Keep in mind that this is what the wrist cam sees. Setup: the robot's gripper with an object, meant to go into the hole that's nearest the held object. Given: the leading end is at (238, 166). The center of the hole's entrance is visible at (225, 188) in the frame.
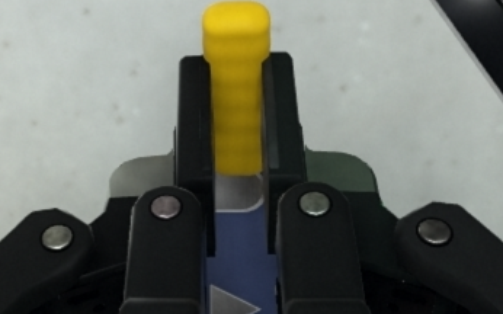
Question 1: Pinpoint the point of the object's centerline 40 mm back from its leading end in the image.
(236, 30)

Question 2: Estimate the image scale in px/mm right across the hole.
4.2

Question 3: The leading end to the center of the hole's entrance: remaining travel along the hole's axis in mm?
10 mm

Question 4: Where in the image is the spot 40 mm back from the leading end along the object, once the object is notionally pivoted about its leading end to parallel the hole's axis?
(239, 29)

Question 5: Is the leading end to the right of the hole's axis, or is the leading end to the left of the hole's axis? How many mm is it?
Right, 3 mm

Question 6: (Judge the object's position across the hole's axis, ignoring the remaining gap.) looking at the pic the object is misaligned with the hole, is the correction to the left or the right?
to the left

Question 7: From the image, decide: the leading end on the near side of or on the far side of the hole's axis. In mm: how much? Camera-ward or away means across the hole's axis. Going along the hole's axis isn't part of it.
Near side, 2 mm
